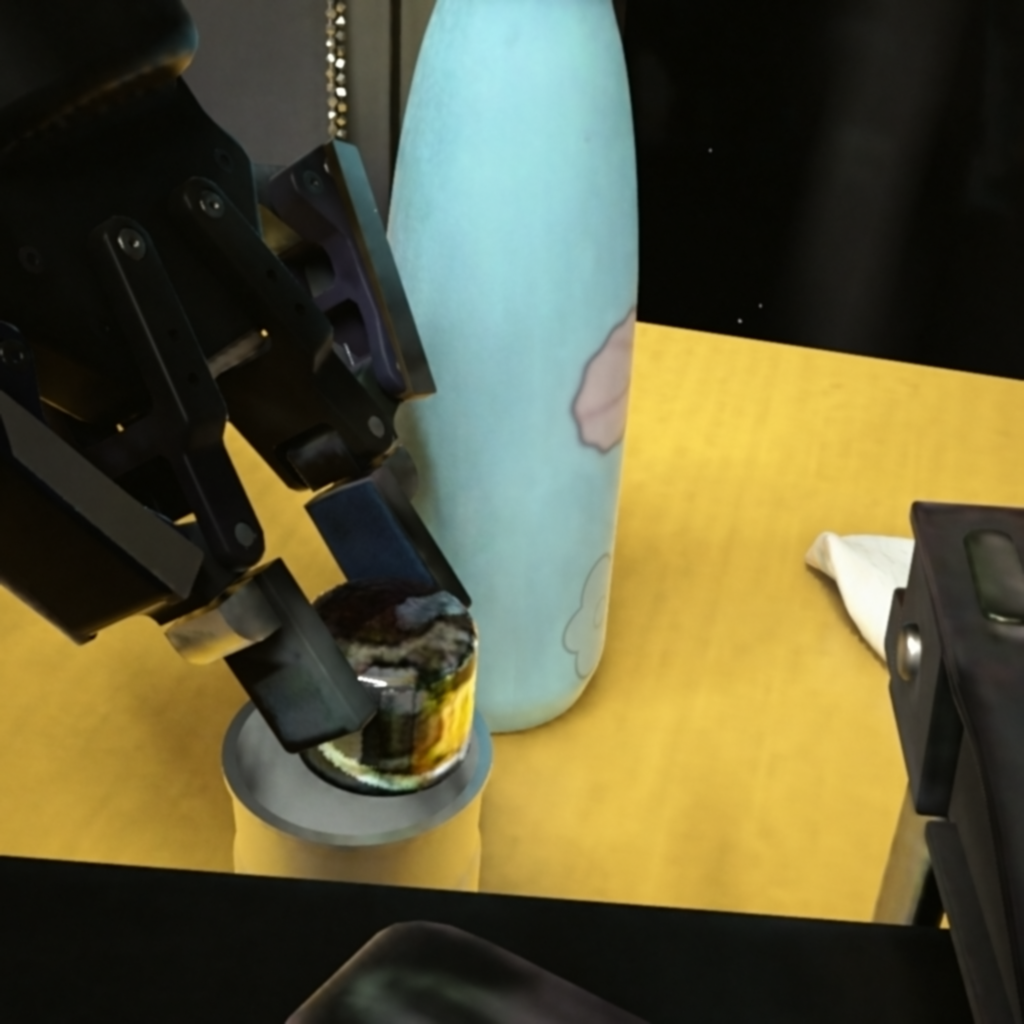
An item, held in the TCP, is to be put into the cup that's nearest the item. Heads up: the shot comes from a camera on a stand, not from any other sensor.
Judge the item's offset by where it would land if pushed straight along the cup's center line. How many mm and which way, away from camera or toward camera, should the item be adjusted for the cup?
0.8 mm toward the camera.
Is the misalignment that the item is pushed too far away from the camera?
Yes
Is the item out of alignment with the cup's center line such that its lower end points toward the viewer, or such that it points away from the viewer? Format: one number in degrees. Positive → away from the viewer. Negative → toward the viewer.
-0.5
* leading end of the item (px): [383, 738]
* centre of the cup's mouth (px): [358, 750]
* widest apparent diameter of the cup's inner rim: 242 px
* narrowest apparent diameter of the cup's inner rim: 163 px
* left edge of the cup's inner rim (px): [235, 752]
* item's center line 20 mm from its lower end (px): [384, 665]
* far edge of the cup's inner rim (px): [358, 673]
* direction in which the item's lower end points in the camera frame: [-0.05, 0.83, 0.55]
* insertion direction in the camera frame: [-0.05, 0.83, 0.56]
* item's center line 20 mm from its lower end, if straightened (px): [383, 666]
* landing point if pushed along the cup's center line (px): [383, 748]
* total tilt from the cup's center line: 0.6 degrees
